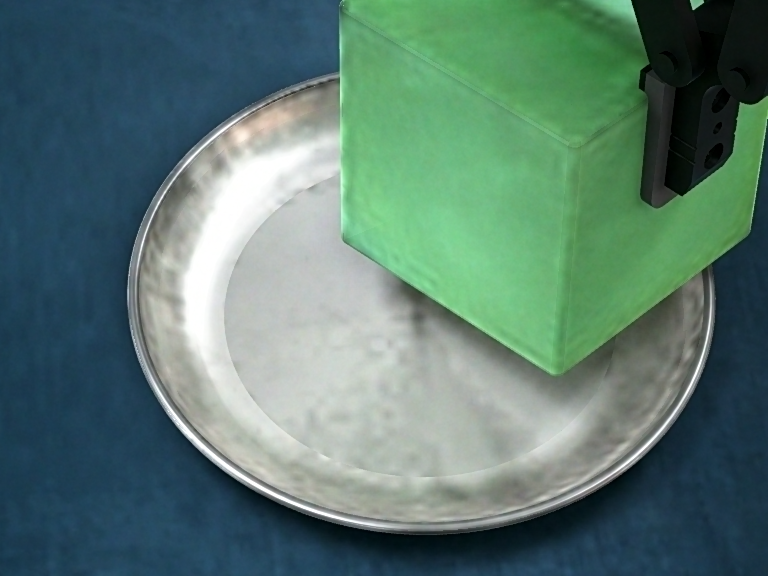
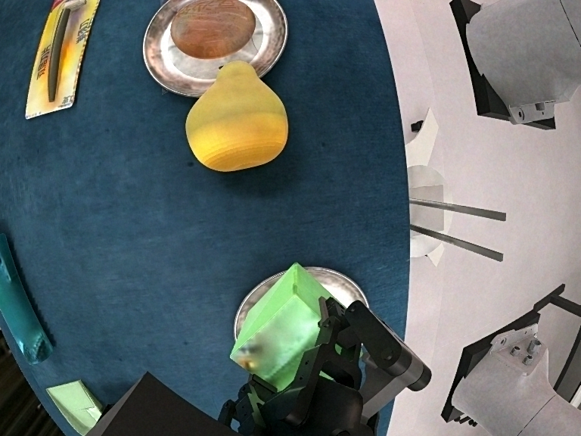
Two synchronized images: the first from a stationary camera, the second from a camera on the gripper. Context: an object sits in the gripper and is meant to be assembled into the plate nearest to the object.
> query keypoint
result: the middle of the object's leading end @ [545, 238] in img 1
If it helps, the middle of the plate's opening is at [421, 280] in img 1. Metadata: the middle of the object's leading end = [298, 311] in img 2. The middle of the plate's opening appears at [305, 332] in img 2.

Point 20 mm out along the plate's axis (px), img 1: [423, 228]
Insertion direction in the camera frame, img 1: [-0.01, 0.60, 0.80]
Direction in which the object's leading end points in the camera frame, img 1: [-0.01, 0.71, 0.71]
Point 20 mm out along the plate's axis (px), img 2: [308, 344]
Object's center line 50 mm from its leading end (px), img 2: [299, 343]
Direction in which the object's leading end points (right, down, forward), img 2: [0.01, -0.15, 0.99]
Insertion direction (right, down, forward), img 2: [-0.13, -0.14, 0.98]
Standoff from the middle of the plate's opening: 7.0 mm
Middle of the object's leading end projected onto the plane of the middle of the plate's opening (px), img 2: [297, 307]
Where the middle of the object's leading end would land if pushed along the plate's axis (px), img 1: [544, 256]
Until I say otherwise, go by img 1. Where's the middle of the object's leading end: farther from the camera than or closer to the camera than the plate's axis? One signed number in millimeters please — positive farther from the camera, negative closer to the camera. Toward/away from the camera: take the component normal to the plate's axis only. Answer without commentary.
9.6
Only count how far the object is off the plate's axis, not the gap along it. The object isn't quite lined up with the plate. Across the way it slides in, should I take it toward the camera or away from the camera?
toward
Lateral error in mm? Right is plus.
28.5 mm
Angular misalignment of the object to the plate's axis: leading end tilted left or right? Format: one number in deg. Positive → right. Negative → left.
1
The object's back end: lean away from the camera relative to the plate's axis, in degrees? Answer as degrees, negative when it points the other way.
8
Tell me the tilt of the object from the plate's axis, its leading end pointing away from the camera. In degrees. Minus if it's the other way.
-8
